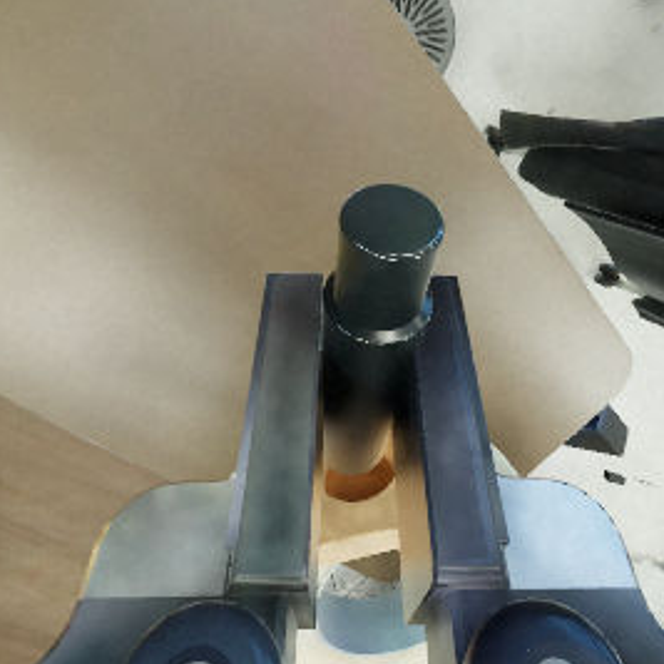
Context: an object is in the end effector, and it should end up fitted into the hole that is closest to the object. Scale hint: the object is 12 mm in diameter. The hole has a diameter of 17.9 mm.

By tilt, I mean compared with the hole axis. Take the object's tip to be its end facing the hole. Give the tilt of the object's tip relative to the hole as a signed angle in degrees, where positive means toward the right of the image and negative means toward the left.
-7°

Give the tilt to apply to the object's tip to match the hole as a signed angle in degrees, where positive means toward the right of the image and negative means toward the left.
+7°

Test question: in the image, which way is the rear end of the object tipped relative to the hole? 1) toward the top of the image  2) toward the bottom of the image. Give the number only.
1
